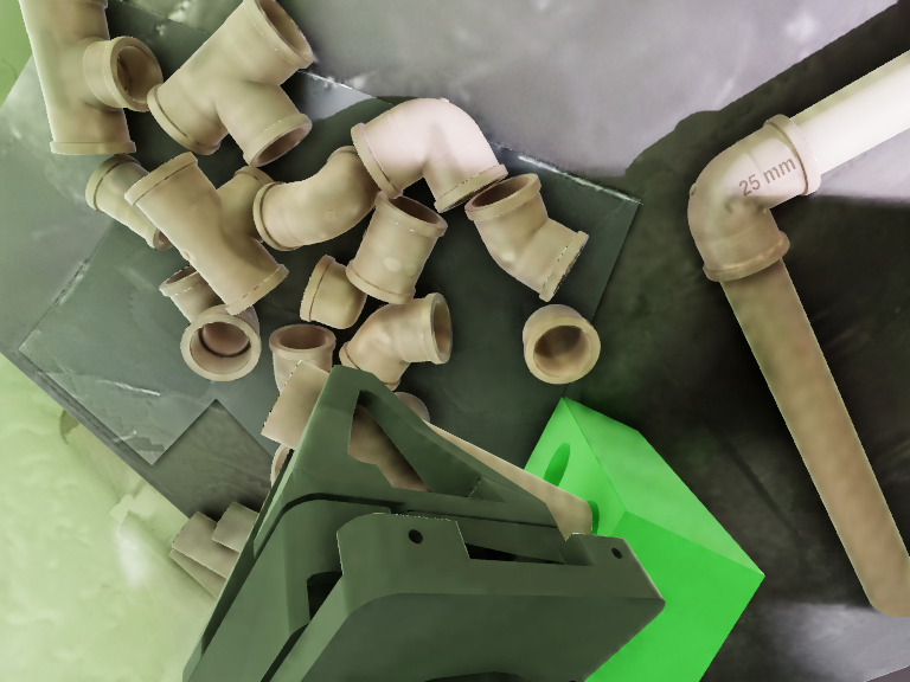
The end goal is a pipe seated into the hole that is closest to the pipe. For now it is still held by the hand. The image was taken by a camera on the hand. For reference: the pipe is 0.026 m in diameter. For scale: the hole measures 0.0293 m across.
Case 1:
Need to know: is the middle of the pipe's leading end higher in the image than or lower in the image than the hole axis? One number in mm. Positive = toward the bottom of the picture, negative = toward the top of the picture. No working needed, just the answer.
-0.5
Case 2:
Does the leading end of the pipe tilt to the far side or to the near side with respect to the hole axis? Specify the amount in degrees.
9° to the far side
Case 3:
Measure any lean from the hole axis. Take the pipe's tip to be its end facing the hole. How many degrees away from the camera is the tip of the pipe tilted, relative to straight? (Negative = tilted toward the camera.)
9°
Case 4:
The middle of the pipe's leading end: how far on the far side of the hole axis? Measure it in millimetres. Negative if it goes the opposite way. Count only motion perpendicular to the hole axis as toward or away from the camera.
1.6
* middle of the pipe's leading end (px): [570, 535]
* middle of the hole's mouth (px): [577, 540]
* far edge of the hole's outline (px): [564, 534]
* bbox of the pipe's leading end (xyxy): [548, 499, 593, 573]
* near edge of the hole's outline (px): [592, 547]
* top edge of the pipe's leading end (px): [583, 500]
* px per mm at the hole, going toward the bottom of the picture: 3.0
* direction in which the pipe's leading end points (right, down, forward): [0.87, 0.46, 0.17]
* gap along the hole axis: 2.5 mm
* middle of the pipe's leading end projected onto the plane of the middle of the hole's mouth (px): [576, 538]
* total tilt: 9°
